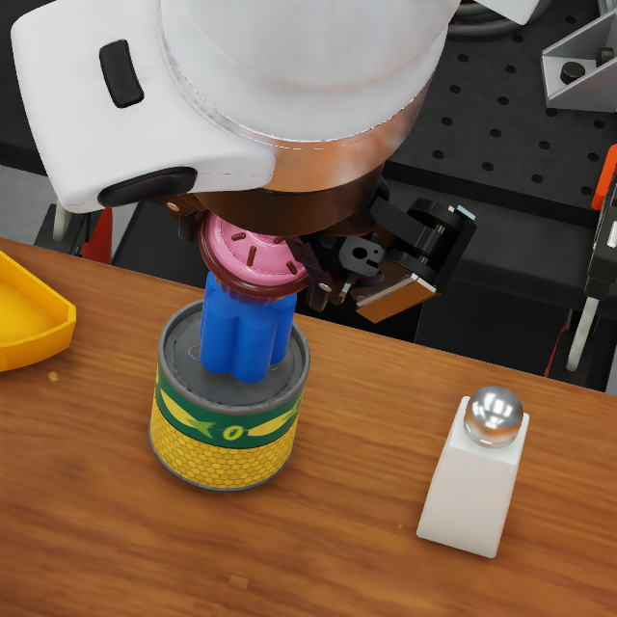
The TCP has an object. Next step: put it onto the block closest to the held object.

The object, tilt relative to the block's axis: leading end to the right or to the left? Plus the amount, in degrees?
4 degrees left
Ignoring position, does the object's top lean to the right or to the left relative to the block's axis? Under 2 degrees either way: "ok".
right
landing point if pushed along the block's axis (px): (250, 291)
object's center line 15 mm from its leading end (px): (259, 253)
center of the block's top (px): (249, 291)
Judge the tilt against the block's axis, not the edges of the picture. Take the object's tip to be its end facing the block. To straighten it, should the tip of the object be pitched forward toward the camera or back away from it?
The tip should be pitched forward toward the camera.
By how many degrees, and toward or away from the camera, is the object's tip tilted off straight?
12 degrees, away from the camera.
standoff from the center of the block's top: 11.8 mm
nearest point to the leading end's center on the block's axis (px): (252, 272)
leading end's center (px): (253, 272)
